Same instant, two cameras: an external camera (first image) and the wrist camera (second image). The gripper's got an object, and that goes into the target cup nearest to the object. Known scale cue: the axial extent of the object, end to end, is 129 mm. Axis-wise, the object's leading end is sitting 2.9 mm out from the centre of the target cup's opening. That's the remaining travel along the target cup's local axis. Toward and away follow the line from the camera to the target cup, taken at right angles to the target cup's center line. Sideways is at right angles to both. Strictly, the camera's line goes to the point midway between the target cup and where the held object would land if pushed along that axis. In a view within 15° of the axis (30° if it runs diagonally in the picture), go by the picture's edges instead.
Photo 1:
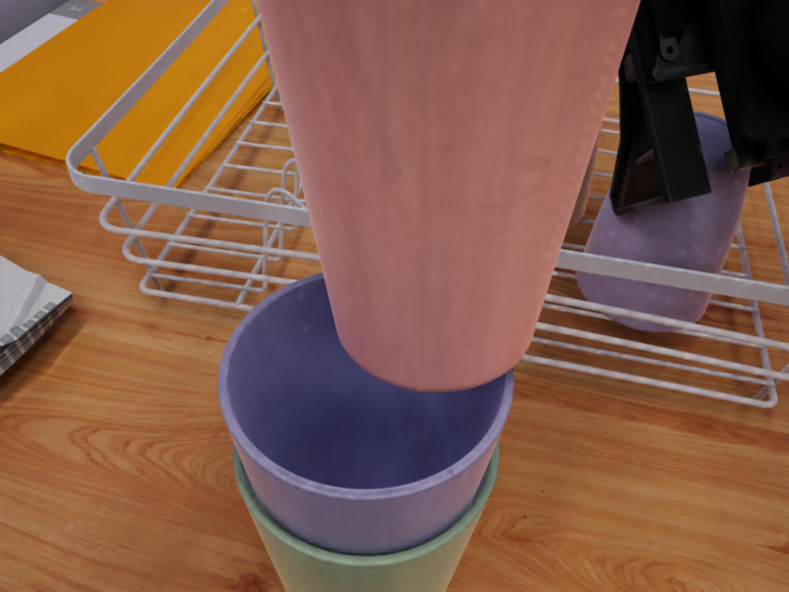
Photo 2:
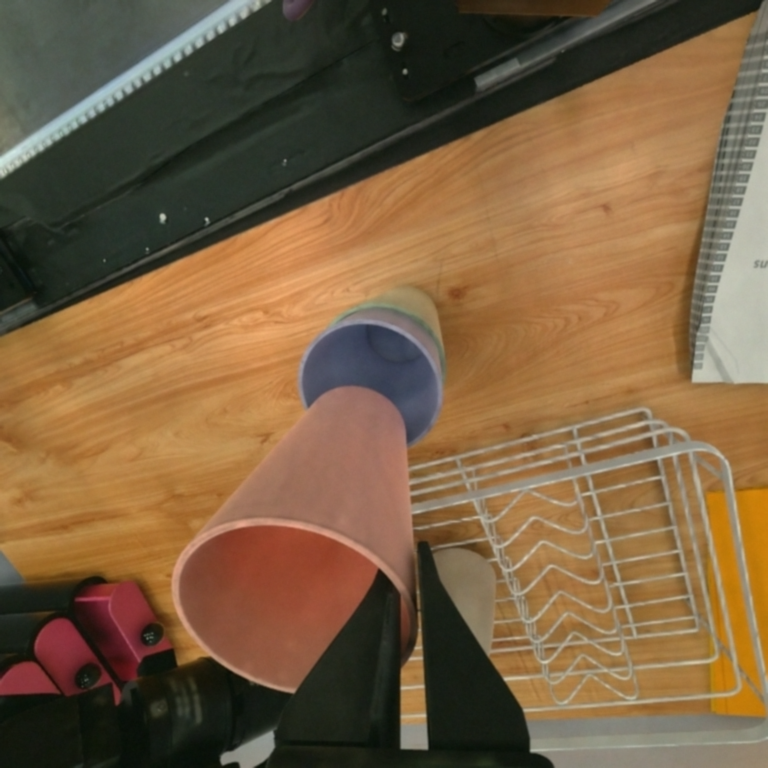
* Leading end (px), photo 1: [434, 321]
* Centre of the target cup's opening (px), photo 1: [367, 366]
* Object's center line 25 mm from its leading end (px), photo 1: [436, 258]
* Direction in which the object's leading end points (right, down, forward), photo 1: [0.01, 0.75, 0.66]
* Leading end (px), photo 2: [355, 429]
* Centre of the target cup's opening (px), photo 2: [368, 391]
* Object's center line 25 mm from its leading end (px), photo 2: [348, 452]
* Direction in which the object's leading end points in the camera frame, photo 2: [0.11, -0.42, 0.90]
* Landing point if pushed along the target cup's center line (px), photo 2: [357, 427]
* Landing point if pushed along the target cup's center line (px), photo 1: [433, 327]
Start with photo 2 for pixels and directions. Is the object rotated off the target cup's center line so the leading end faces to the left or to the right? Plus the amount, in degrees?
4° left
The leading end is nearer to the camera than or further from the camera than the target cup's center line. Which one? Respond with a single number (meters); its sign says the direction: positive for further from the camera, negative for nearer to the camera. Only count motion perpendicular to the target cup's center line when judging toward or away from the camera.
+0.0258
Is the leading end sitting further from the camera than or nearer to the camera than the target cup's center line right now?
Further
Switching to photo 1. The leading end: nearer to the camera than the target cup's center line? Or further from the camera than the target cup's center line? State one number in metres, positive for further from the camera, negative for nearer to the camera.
+0.0169
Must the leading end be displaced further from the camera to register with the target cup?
No
